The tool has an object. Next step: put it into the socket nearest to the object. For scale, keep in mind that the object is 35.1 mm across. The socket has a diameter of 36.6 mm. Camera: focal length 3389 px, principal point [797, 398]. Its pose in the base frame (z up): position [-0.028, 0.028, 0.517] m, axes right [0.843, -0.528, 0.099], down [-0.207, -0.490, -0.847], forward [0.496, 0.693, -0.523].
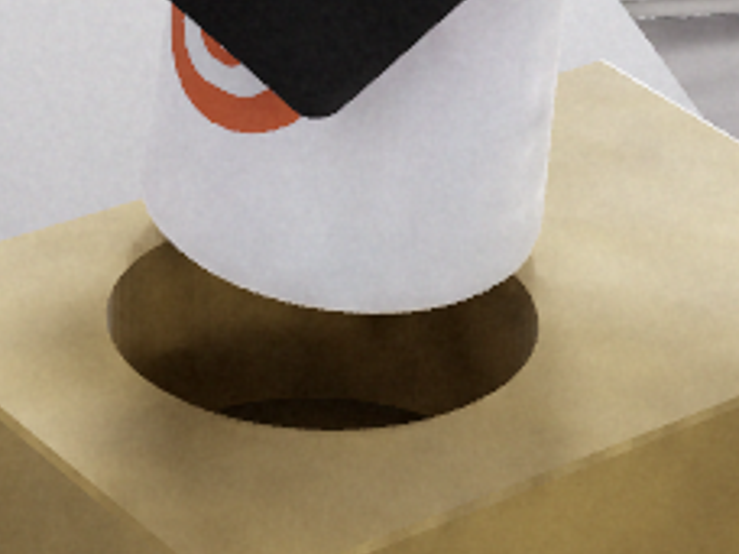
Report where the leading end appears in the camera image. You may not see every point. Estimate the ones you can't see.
[339, 219]
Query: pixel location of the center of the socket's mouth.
[324, 314]
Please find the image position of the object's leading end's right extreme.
[532, 241]
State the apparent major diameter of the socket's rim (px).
432 px
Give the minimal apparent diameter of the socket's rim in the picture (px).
218 px
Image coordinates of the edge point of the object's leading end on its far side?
[342, 127]
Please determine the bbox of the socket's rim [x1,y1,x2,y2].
[106, 210, 537, 430]
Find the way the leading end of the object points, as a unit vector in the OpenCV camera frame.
[-0.19, 0.83, 0.52]
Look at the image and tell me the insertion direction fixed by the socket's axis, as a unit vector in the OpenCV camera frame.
[-0.10, 0.85, 0.52]
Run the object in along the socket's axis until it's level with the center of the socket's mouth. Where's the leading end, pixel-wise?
[338, 243]
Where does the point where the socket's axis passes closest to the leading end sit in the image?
[325, 290]
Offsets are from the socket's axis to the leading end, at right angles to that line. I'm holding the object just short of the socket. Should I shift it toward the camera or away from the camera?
I should shift it toward the camera.
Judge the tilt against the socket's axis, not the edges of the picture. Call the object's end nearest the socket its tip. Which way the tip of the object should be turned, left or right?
It should be turned to the right.
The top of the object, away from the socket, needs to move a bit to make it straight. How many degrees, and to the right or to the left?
5° to the left
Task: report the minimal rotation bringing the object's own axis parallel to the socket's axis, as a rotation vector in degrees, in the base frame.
[-3, -4, 0]
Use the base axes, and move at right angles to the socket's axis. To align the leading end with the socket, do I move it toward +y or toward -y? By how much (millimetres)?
-y, 10.7 mm
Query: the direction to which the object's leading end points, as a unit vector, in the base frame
[-0.07, 0.05, -1.00]
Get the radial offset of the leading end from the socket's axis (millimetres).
12.5 mm
